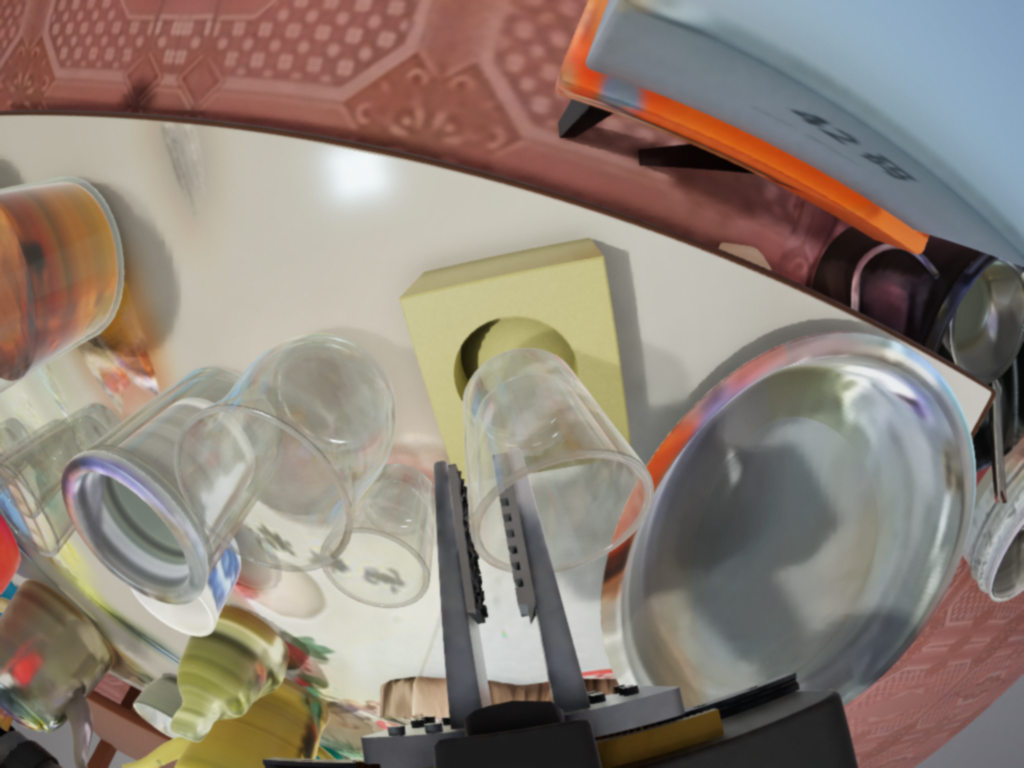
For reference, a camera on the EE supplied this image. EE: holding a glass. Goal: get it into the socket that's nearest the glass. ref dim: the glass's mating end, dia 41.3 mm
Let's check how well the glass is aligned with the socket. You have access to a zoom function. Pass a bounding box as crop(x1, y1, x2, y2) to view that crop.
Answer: crop(340, 280, 700, 640)
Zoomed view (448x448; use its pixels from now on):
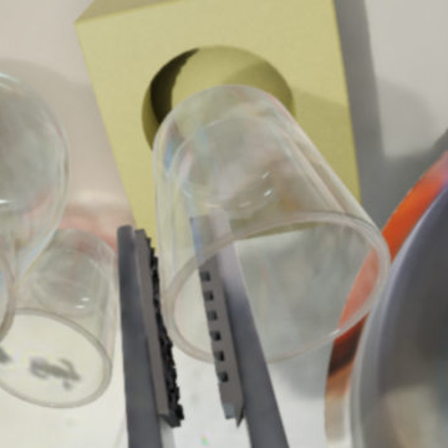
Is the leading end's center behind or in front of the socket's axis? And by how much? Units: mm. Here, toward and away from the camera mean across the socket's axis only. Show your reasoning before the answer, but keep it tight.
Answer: Leading end at [222, 142], socket at [218, 119]
Gap along the axis ≈ 7.0 mm
Pushed straight in, it lands at [223, 131]
Its miss has a component of 11.5 px away from the viewer
Scale that way ≈ 3.32 px/mm
Offset = 11.5 / 3.32 = 3.5 mm
Final answer: behind, 3.5 mm
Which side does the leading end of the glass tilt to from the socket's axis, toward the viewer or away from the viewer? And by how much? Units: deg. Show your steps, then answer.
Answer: Leading end at [222, 142]
50 mm back along its center line: [275, 285]
If it were straight, that would be at [215, 254]
The difference has a component of 35.1 px away from the viewer
At about 3.91 px/mm, that's 35.1 / 3.91 = 9.0 mm
Its back end leans asin(9.0 / 50) = 10° that way, so its leading end points toward the viewer
Final answer: toward, 10 degrees
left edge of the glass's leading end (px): [152, 148]
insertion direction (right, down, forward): [0.04, -0.42, 0.91]
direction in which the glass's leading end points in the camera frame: [-0.21, -0.58, 0.79]
